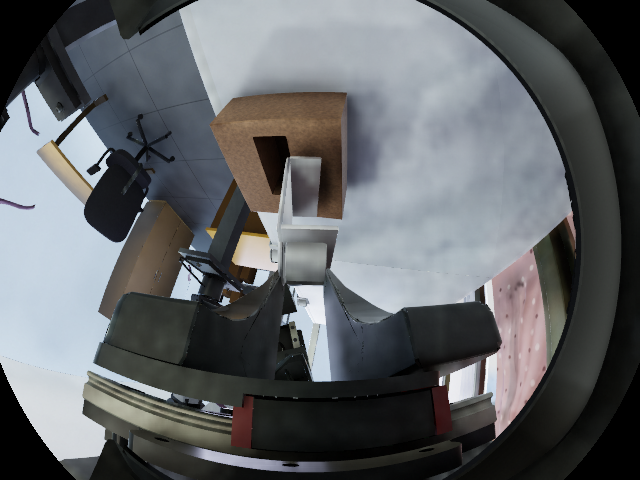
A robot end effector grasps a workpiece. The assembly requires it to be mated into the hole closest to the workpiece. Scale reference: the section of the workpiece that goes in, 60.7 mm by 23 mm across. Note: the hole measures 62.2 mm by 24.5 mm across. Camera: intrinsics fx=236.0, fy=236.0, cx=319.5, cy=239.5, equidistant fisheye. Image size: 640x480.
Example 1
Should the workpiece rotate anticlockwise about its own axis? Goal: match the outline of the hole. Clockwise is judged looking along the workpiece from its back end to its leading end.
yes

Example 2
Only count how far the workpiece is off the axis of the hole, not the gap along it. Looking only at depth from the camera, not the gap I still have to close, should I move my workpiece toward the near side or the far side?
Toward the near side.

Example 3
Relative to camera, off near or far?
Far

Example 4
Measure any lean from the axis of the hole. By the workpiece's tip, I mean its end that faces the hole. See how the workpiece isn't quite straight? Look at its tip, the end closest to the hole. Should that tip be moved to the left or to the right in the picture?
Right

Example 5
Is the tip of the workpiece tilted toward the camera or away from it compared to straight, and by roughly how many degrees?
Away from the camera, 7.9°

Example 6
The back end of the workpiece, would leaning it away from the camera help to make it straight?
Yes
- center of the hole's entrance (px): (278, 169)
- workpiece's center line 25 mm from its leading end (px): (302, 214)
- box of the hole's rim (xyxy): [252, 135, 299, 196]
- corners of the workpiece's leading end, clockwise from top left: (286, 155), (321, 156), (316, 215), (289, 214)
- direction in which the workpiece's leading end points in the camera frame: [-0.01, -0.83, 0.56]
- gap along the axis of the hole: 8 mm
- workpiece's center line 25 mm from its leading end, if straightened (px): (295, 215)
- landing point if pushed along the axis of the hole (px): (305, 180)
